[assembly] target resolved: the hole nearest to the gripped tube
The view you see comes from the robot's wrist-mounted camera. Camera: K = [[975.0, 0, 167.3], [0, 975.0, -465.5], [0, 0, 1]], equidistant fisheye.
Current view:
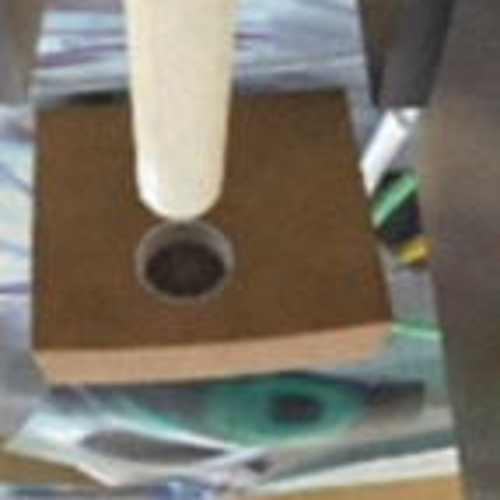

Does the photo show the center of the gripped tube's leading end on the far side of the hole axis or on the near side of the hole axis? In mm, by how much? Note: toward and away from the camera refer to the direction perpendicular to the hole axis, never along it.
5.8 mm to the near side
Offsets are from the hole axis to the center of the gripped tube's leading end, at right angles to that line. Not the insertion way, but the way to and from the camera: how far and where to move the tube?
5.8 mm farther from the camera
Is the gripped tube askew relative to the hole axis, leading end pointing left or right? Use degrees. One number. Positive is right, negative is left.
-1
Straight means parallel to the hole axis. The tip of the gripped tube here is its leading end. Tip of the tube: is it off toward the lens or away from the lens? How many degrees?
Away from the lens, 2°
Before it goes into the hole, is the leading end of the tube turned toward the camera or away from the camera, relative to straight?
away
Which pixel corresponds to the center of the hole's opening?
(184, 260)
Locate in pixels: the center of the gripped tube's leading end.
(179, 184)
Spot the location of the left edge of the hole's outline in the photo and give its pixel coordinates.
(139, 261)
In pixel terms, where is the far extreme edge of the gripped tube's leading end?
(178, 150)
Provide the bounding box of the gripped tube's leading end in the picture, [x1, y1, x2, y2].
[139, 150, 221, 220]
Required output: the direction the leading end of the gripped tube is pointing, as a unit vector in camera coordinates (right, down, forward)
[0.01, 0.88, 0.48]
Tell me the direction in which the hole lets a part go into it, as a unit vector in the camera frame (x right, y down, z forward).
[0.03, 0.89, 0.45]
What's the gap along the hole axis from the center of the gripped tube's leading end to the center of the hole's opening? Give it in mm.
Can't tell exactly at this size: probably 38 to 64 mm. A closer look would help.
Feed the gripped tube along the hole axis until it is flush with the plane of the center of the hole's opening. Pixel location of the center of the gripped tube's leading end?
(183, 281)
